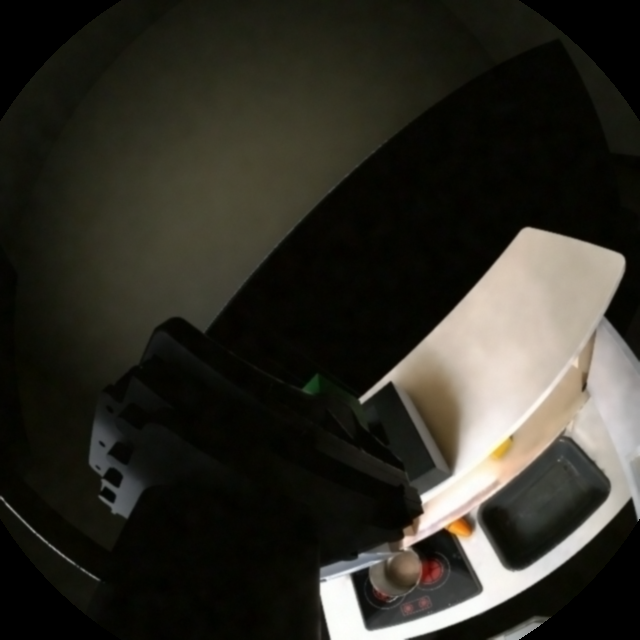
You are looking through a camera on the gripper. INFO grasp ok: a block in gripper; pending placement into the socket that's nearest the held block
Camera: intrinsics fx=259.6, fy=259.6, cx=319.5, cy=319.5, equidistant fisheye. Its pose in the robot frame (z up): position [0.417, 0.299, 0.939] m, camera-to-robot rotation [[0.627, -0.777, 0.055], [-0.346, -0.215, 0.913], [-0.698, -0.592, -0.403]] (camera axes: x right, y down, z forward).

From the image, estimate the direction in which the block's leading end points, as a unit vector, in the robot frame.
[0.04, -0.16, -0.99]
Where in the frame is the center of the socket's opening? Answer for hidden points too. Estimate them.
(366, 433)
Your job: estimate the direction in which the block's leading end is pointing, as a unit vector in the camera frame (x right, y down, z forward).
[0.77, 0.59, 0.26]
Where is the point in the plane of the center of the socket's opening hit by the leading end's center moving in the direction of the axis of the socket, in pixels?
(372, 440)
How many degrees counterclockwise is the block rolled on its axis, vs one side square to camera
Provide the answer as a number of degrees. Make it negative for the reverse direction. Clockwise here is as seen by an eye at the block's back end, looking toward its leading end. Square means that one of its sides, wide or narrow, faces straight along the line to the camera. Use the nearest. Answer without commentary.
-31
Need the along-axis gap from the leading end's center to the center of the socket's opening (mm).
24.6
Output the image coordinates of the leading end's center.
(351, 428)
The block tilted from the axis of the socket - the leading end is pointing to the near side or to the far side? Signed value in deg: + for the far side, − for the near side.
-9
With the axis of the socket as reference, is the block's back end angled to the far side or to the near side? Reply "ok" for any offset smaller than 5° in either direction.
Far side
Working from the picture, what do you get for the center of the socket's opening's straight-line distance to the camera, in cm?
20.3 cm
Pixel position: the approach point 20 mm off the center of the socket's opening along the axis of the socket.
(349, 424)
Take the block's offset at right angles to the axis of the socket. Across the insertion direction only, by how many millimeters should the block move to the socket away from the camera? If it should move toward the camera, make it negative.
+9.0 mm
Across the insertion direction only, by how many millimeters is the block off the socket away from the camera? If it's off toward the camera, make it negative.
-9.0 mm
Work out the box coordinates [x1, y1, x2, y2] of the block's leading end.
[335, 400, 371, 459]
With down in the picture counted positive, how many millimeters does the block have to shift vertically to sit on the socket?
-1.9 mm
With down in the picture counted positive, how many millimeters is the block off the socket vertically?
1.9 mm
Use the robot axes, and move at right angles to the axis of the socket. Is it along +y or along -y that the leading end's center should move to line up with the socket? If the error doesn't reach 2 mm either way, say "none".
+y
